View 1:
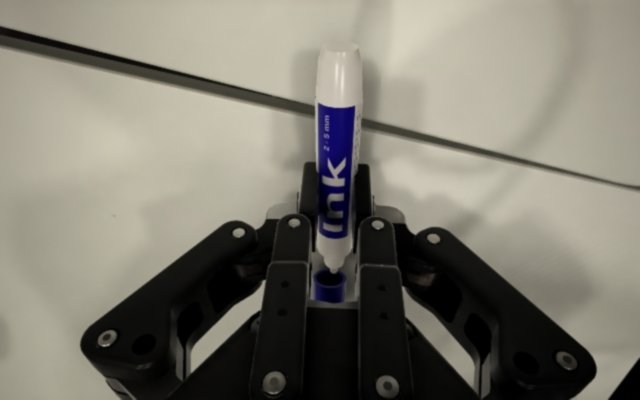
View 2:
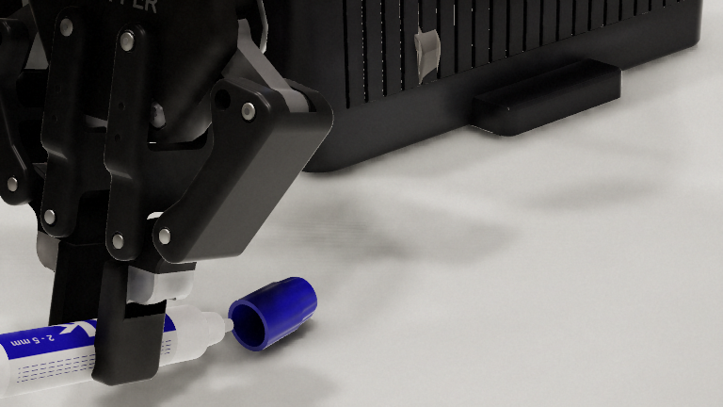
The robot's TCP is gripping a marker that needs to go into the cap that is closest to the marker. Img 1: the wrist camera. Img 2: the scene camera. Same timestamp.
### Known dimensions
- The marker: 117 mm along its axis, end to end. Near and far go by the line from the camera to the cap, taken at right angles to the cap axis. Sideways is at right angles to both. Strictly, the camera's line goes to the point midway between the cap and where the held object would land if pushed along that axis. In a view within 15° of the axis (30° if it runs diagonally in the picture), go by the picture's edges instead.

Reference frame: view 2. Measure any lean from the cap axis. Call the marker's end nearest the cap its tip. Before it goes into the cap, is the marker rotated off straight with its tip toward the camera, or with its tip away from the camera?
It's rotated with its tip away from the camera.
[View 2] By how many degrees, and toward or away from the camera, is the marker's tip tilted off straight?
9 degrees, away from the camera.
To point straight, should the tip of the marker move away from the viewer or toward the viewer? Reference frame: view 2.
toward
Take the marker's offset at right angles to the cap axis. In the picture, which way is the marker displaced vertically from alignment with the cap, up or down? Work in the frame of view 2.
Up
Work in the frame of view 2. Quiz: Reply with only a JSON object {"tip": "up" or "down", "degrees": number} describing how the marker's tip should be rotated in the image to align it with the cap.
{"tip": "up", "degrees": 13}
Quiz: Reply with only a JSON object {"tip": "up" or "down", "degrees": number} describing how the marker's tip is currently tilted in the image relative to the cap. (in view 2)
{"tip": "down", "degrees": 13}
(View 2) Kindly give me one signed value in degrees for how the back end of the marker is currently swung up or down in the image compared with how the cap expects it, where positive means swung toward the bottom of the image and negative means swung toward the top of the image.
-13°
